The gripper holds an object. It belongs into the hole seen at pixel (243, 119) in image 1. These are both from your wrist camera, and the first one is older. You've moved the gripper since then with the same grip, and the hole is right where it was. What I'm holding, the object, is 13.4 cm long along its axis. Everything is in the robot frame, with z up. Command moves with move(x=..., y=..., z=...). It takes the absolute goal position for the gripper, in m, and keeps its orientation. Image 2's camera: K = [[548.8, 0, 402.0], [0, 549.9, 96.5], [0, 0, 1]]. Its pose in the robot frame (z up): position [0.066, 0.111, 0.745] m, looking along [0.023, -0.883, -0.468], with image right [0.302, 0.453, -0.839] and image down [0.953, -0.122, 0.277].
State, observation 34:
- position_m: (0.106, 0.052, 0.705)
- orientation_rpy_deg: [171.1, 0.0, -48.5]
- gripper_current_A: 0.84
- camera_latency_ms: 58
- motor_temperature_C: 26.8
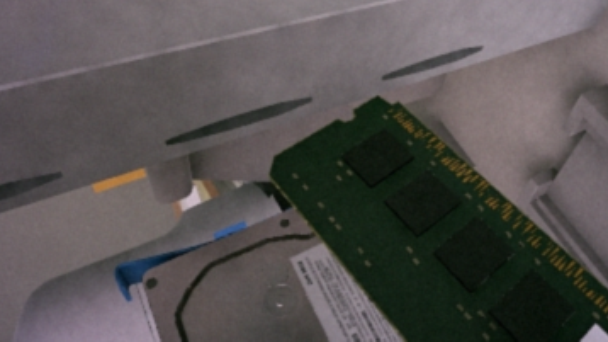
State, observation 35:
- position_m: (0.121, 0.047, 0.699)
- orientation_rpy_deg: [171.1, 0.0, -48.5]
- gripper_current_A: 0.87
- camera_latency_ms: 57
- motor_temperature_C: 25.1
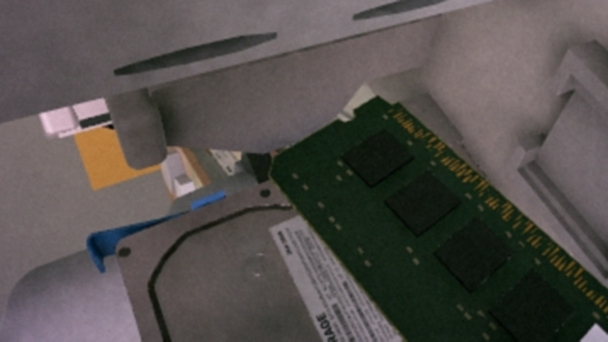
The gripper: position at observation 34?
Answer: (0.106, 0.052, 0.705)

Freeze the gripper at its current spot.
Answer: move(x=0.121, y=0.047, z=0.699)
